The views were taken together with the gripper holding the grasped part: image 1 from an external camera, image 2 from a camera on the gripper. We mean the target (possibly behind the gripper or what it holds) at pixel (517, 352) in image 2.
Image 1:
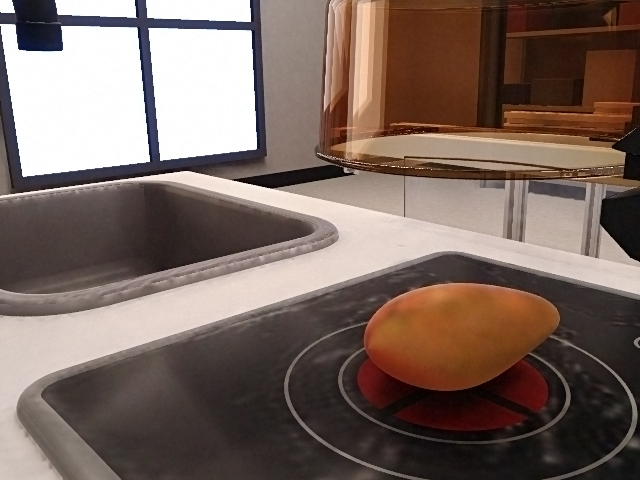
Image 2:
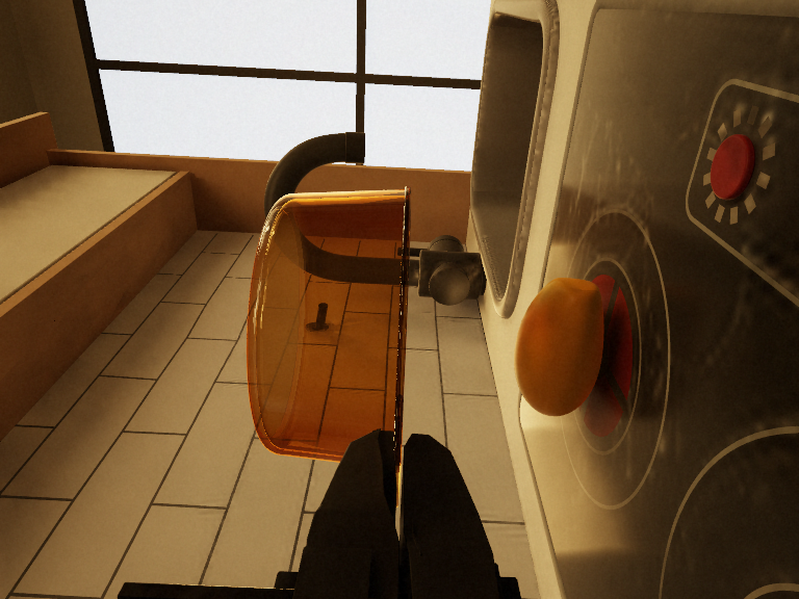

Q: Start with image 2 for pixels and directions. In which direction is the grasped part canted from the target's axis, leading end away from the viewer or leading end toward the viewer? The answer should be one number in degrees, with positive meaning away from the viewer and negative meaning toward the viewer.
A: 0
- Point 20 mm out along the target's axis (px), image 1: (457, 215)
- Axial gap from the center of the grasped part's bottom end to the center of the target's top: 3.59 cm
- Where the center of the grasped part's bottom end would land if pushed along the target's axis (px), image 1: (476, 285)
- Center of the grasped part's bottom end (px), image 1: (483, 150)
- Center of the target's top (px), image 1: (455, 290)
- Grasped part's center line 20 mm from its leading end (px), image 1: (487, 67)
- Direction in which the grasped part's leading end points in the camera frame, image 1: [0.03, 0.96, 0.27]
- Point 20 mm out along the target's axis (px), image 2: (453, 348)
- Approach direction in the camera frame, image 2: [1.00, 0.05, 0.00]
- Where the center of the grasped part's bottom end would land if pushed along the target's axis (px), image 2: (521, 333)
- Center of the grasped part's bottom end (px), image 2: (404, 327)
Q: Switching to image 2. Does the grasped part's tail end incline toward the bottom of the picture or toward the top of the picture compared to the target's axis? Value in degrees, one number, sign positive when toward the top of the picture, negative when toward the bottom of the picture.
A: -1
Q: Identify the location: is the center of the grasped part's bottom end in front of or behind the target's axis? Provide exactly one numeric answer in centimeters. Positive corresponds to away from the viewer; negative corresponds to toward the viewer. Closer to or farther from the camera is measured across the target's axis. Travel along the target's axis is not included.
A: -0.52
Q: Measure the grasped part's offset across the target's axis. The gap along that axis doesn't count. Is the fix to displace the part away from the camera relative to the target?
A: Yes
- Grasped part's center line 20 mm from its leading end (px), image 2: (339, 324)
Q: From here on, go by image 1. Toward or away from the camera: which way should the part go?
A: Toward the camera
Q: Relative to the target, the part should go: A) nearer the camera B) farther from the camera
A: A
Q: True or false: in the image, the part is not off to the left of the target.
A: True
